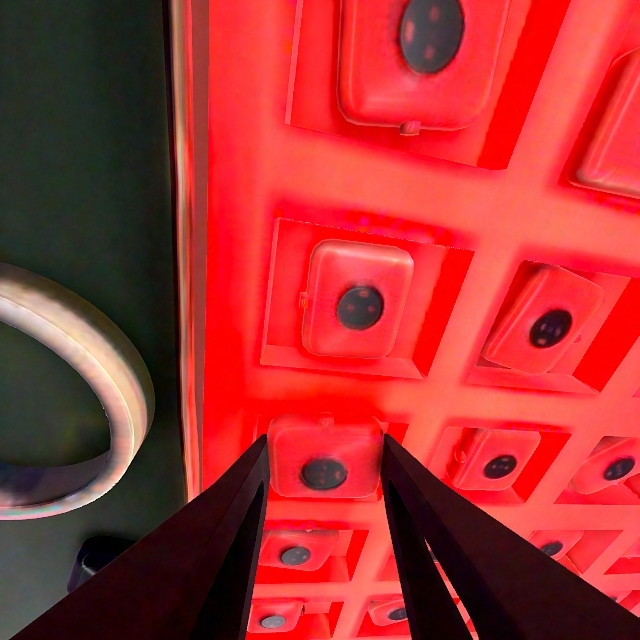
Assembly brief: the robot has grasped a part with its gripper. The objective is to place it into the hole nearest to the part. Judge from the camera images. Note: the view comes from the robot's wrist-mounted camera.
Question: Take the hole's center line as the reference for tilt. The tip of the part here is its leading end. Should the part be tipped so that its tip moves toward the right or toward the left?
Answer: Its tip should move toward the left.
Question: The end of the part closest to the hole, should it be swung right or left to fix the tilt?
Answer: It should be swung left.
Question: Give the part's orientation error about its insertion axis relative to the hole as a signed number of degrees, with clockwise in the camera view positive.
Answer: -9°
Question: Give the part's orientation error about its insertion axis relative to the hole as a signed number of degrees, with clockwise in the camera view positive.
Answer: -9°
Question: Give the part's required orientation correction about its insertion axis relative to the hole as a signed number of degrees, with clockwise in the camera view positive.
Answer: 9°
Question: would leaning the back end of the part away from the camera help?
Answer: yes
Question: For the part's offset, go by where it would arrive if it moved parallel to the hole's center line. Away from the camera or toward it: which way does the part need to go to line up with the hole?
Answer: away
